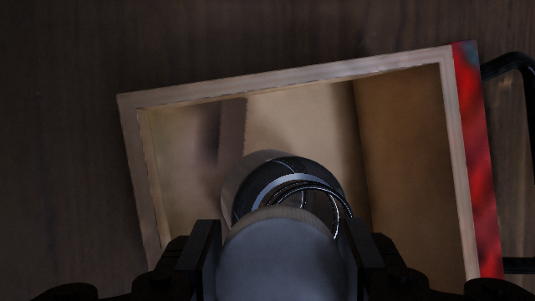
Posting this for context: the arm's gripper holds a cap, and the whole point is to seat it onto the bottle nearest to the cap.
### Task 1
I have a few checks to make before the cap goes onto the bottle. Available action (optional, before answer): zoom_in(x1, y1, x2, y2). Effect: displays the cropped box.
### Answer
zoom_in(120, 31, 390, 301)
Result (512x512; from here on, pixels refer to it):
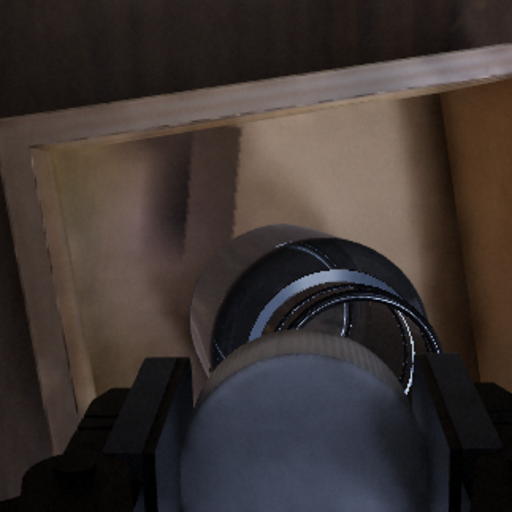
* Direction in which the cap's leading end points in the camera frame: [0.02, -0.09, 1.00]
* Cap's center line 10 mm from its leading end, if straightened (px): (316, 457)
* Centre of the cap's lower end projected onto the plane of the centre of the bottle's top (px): (288, 420)
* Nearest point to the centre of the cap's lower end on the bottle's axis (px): (380, 397)
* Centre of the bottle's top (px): (360, 381)
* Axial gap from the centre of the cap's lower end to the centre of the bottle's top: 12.1 mm
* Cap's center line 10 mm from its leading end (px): (302, 459)
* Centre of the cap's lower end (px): (302, 439)
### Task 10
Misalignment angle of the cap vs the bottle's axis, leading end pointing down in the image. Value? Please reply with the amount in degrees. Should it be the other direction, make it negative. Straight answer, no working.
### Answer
-1.4
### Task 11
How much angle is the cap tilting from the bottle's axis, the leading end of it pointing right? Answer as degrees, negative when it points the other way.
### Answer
11.8
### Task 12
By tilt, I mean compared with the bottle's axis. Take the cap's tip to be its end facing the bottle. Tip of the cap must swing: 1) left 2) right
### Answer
1
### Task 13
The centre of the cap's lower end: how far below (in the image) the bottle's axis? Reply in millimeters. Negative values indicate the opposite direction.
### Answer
6.3
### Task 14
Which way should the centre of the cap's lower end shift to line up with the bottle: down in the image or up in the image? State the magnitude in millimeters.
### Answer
6.3 mm up
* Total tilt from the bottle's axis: 11.9°
